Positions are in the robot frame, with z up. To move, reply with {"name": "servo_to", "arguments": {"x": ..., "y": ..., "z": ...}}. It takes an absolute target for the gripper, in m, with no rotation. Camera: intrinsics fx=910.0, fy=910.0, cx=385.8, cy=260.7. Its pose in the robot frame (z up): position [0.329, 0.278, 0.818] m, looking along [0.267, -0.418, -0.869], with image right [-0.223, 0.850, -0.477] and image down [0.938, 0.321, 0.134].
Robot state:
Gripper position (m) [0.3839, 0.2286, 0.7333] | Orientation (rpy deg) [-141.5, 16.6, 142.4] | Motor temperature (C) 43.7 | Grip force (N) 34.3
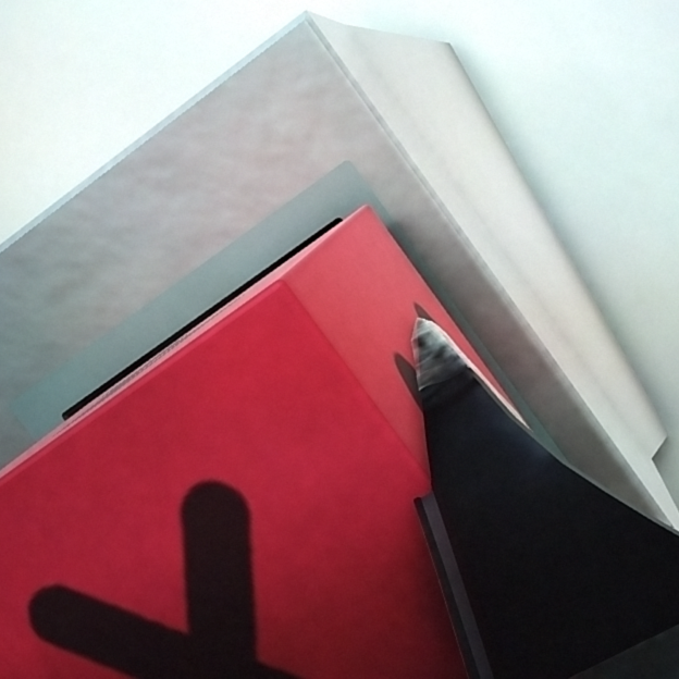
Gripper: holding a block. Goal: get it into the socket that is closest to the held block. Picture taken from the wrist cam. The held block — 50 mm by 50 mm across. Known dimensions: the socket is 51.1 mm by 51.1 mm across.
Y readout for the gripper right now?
0.2286

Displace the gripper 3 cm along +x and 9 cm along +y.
{"name": "servo_to", "arguments": {"x": 0.4139, "y": 0.3186, "z": 0.7333}}

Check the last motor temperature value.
43.7 C
